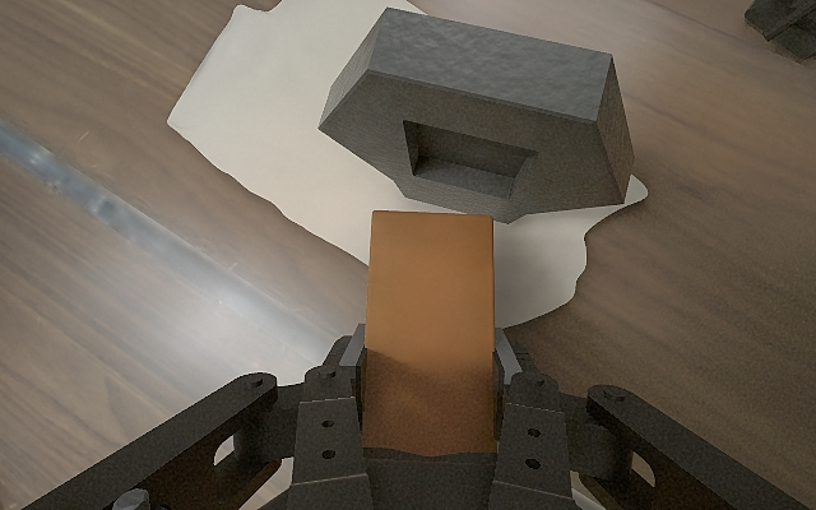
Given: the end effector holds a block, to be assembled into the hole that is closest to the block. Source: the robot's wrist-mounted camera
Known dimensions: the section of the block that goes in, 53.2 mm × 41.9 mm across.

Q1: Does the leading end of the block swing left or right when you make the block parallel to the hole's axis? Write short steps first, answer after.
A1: Leading end at (431, 233)
50 mm back along its center line: (424, 360)
If it were straight, that would be at (397, 354)
The difference has a component of 28.0 px right
At about 2.62 px/mm, that's 28.0 / 2.62 = 10.7 mm
Its rear end leans asin(10.7 / 50) = 12° that way, so its leading end points left
So: right

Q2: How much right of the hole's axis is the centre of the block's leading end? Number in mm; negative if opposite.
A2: -5.3

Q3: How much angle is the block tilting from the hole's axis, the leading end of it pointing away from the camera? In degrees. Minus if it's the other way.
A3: 7

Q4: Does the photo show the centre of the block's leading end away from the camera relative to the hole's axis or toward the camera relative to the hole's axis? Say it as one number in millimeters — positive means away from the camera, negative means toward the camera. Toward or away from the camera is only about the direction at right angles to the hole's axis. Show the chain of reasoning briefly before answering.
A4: Leading end at (431, 233), hole at (464, 166)
Gap along the axis ≈ 25.2 mm
Pushed straight in, it lands at (447, 174)
Its miss has a component of 12.4 px away from the camera
Scale that way ≈ 0.86 px/mm
Offset = 12.4 / 0.86 = 14.4 mm
So: 14.4

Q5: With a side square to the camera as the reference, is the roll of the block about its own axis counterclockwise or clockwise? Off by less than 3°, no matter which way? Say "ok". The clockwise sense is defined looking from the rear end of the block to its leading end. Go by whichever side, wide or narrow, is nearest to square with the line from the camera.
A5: ok

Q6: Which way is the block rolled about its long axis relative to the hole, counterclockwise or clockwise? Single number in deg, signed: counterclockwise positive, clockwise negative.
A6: 0

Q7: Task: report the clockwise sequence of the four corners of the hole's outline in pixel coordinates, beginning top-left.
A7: (402, 119), (540, 152), (509, 200), (412, 175)

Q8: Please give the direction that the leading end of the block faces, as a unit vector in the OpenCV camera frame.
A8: [0.06, -0.97, 0.24]

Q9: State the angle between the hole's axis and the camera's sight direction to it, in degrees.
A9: 70°

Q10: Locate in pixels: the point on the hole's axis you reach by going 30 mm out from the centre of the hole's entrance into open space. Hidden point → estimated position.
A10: (443, 242)

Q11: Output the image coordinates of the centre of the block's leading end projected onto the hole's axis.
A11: (446, 230)

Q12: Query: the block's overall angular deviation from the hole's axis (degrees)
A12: 14°
